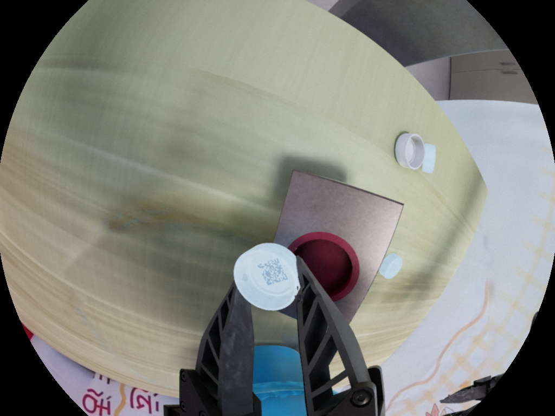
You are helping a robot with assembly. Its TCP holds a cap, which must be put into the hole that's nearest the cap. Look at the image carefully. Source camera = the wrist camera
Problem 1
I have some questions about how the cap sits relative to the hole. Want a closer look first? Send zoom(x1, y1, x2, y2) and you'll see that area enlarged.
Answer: zoom(210, 160, 410, 360)
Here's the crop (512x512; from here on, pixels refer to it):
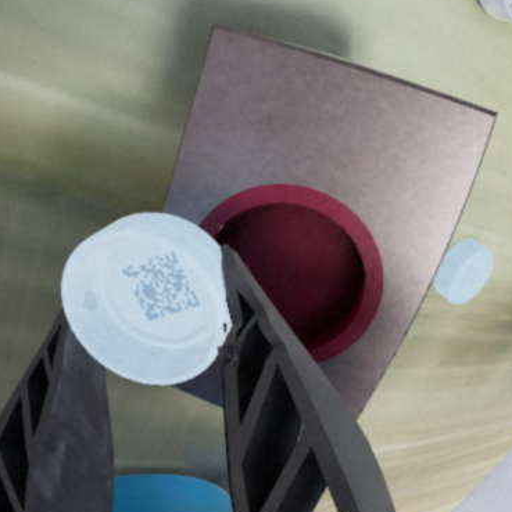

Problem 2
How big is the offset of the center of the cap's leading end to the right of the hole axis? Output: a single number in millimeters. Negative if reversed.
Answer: -22

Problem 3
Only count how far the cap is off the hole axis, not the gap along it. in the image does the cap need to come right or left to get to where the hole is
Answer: right

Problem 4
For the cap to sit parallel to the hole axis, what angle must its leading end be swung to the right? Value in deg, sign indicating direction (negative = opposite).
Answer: 1

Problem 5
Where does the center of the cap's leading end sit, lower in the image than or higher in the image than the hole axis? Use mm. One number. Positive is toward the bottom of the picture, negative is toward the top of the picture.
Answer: -2

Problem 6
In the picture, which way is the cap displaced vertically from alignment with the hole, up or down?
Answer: Up

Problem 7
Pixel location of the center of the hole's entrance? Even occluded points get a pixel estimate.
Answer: [281, 282]

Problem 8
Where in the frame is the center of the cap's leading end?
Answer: [162, 285]

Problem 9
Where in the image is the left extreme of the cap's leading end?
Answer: [92, 273]

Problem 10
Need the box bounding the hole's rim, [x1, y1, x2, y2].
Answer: [202, 202, 365, 353]

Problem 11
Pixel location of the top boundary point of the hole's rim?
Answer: [286, 202]

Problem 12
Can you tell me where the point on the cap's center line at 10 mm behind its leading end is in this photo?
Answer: [142, 307]

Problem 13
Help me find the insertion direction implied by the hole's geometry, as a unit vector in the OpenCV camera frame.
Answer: [0.36, -0.09, 0.93]

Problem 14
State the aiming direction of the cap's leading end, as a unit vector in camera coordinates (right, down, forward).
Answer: [0.35, -0.11, 0.93]

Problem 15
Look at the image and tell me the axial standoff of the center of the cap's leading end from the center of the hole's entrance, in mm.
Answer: 14

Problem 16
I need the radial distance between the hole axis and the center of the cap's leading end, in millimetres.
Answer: 22
